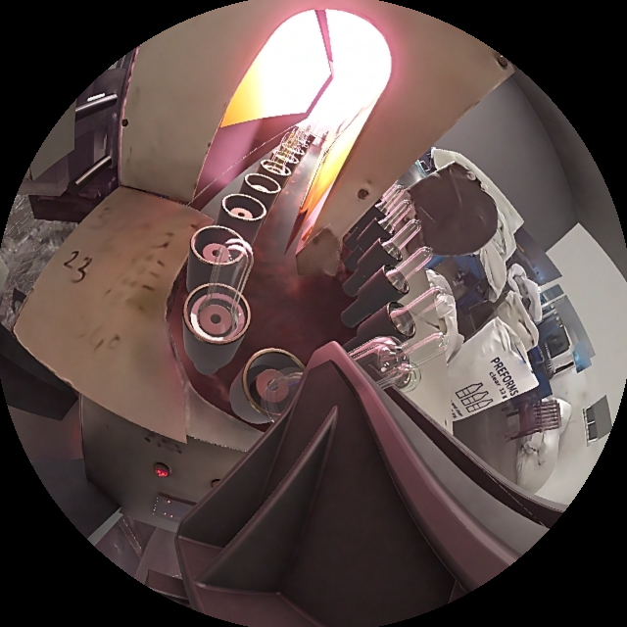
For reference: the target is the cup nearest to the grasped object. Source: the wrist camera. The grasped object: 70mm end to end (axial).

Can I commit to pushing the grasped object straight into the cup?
No. Swing the grasped object's rear end 9 degrees to the near side, pivoting on its leading end. Shift the grasped object 12.0 mm toward the top of the picture and 5.7 mm to the far side. Then slide it straight in.
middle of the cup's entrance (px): [278, 382]
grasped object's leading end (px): [284, 405]
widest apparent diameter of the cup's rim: 64 px
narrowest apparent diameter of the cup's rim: 57 px
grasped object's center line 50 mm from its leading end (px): [359, 373]
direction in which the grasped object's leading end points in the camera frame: [-0.59, 0.51, 0.62]
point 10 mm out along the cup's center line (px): [285, 377]
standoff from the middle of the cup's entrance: 4.2 mm
